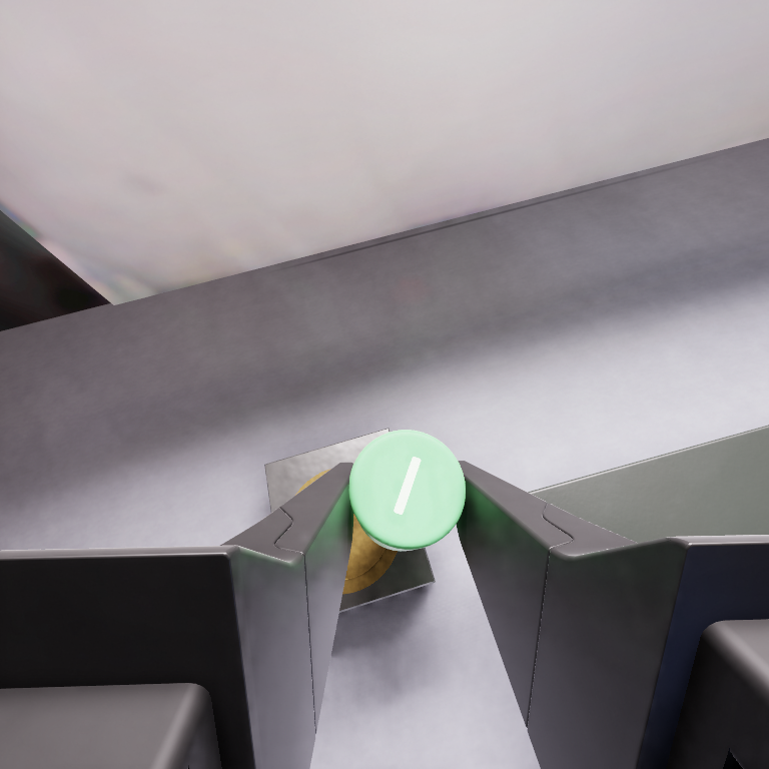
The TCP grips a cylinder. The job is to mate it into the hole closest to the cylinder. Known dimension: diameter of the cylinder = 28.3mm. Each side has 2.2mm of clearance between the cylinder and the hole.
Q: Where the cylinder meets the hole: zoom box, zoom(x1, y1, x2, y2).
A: zoom(230, 380, 580, 730)
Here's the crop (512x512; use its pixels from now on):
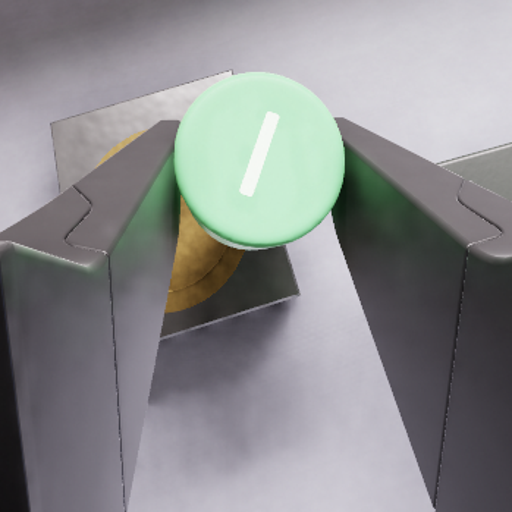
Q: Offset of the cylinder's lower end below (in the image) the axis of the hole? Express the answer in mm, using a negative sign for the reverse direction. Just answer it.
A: -5.8
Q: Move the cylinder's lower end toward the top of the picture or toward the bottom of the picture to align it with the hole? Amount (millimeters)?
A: 5.8 mm down
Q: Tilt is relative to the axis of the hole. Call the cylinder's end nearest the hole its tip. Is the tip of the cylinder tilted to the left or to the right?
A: The tip is tilted to the left.
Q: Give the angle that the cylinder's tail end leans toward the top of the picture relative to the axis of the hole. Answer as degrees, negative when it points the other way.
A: -1
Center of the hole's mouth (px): [163, 213]
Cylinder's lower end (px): [249, 176]
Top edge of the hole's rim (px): [167, 142]
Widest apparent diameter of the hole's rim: 151 px
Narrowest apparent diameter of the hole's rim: 137 px
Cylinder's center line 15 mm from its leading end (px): [254, 165]
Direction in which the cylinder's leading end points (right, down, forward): [-0.02, 0.42, 0.91]
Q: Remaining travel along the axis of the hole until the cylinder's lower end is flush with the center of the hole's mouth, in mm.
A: Can't tell exactly when looking along the axis: about 5 to 20 mm. A look from the side would help.
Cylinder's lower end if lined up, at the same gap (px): [150, 206]
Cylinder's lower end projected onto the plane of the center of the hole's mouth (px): [252, 186]
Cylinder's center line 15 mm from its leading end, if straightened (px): [246, 163]
